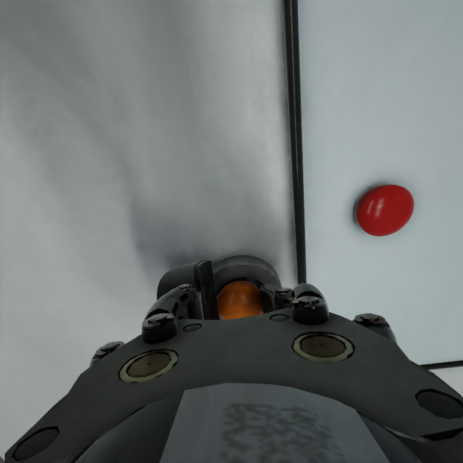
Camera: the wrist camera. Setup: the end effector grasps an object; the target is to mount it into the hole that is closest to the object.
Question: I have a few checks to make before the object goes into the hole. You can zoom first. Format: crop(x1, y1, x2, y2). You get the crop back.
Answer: crop(180, 240, 280, 340)
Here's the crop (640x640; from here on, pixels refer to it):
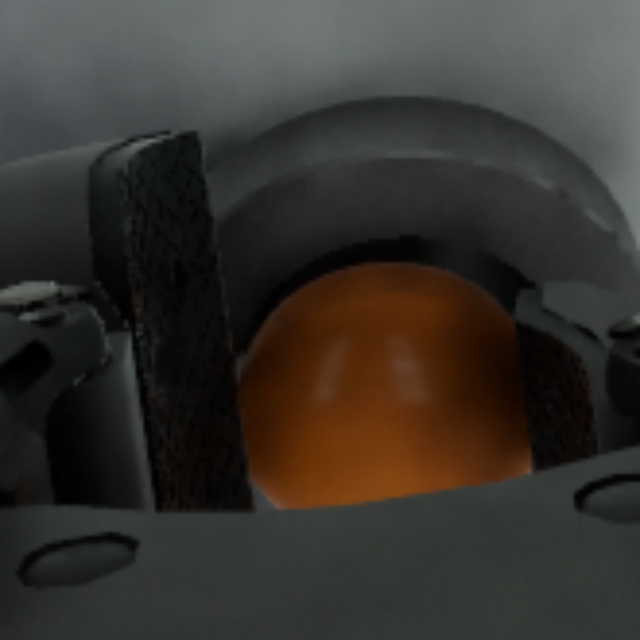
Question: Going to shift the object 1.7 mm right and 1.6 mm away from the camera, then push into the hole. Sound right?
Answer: Yes. It's already straight, so go ahead.
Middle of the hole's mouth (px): (403, 375)
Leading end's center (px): (387, 380)
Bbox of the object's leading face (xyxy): [240, 257, 533, 494]
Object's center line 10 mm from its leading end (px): (393, 449)
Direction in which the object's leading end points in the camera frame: [-0.02, -0.39, 0.92]
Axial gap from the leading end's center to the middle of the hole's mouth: 2.5 mm
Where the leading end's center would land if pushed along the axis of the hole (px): (386, 364)
